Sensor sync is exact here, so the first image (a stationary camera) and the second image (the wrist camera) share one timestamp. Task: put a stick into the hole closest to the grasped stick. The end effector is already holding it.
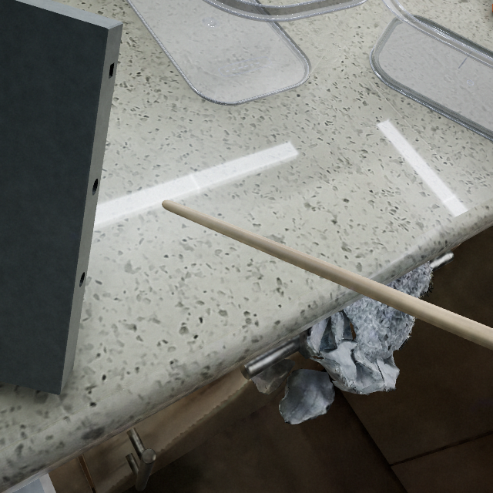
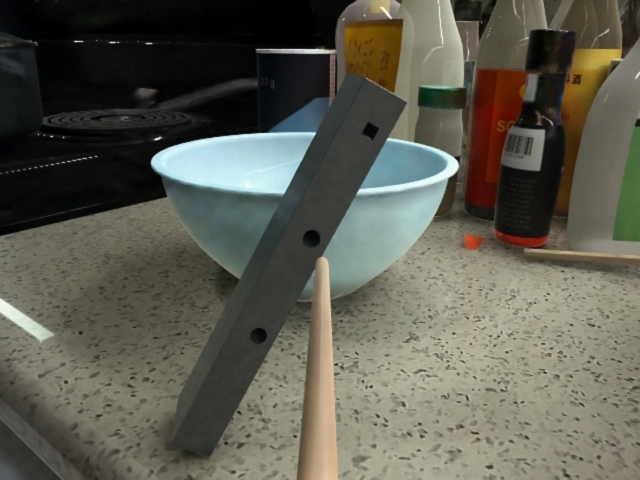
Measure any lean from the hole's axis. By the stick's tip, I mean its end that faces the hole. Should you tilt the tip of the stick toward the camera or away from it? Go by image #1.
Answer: toward
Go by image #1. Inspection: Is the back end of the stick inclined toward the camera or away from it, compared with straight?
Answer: The back end is inclined 5° toward the camera.
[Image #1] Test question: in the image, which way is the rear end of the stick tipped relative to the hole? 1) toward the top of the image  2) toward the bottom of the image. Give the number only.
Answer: 2
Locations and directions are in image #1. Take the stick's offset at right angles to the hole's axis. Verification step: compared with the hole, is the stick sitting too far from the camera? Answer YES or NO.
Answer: NO
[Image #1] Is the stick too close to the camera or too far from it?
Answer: Too close
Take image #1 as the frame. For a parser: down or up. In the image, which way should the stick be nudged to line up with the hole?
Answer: down
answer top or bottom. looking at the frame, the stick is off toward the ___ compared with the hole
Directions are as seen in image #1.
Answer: top
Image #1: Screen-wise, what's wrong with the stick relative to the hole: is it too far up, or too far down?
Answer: It's too far up on the screen.
